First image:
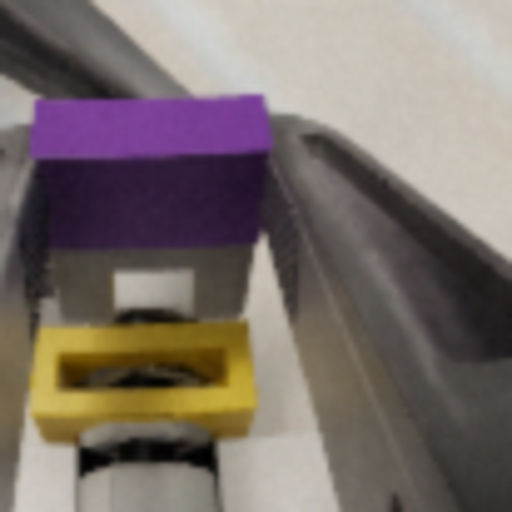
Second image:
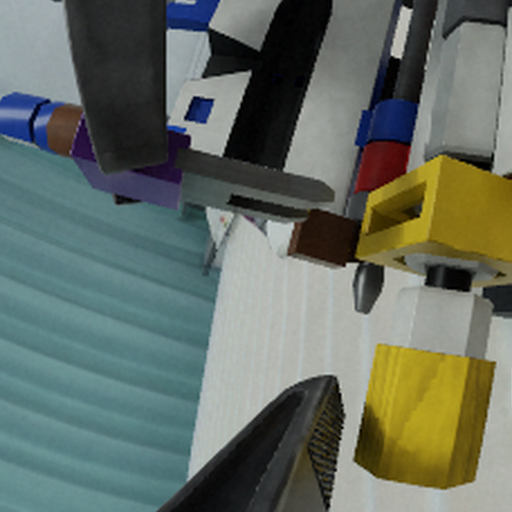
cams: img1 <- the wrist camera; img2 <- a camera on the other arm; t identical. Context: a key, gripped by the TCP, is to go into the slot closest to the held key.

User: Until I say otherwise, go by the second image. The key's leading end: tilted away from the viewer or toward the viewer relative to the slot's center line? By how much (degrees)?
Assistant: 1° away

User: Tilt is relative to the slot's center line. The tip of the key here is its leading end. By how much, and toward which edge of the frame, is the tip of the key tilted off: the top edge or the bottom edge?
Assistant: 6° toward the top edge

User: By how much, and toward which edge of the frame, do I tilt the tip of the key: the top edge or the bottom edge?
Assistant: 6° toward the bottom edge

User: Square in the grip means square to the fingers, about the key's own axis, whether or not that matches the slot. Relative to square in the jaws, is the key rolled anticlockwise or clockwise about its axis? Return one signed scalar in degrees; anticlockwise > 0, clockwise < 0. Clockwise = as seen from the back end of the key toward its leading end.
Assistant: -1

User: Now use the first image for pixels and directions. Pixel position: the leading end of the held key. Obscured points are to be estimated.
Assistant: (152, 318)

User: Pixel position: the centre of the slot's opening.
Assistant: (142, 371)

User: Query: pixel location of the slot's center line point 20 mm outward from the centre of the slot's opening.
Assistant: (139, 324)

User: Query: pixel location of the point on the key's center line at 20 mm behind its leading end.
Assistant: (151, 243)

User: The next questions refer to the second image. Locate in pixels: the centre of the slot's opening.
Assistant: (393, 211)

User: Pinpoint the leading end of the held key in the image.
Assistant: (317, 208)

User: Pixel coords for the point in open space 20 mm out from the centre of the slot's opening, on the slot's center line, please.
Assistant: (292, 178)

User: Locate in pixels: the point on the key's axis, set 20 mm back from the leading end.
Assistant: (209, 183)

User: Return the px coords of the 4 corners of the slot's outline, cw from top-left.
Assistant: (371, 207), (426, 180), (420, 216), (365, 235)

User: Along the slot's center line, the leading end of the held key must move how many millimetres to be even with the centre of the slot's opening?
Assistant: 13.8 mm

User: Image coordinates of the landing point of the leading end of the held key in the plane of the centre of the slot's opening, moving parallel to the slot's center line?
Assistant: (385, 229)

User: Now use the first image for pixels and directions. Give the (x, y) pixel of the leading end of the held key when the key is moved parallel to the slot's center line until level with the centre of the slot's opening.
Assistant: (153, 350)

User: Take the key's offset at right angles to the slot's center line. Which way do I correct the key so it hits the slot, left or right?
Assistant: left

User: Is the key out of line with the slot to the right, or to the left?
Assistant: right
